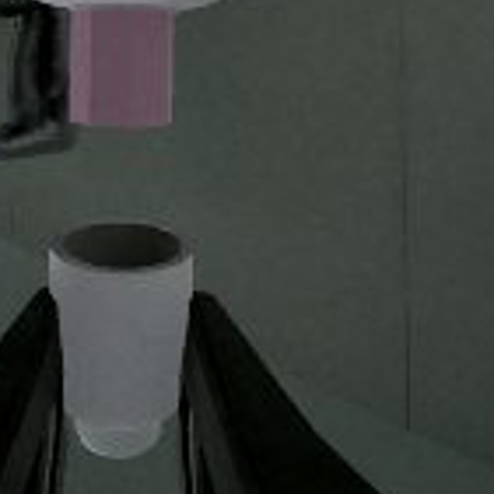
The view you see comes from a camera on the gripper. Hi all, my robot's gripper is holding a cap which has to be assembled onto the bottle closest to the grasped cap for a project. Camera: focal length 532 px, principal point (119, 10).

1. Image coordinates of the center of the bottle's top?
(121, 120)

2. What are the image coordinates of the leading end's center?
(121, 243)

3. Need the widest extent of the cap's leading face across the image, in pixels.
143 px

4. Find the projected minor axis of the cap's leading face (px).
55 px

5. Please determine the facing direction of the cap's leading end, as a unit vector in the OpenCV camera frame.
[0.02, -1.00, 0.05]

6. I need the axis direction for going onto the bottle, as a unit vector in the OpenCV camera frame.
[0.02, -1.00, 0.07]

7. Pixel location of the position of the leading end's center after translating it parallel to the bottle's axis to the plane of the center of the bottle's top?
(123, 123)
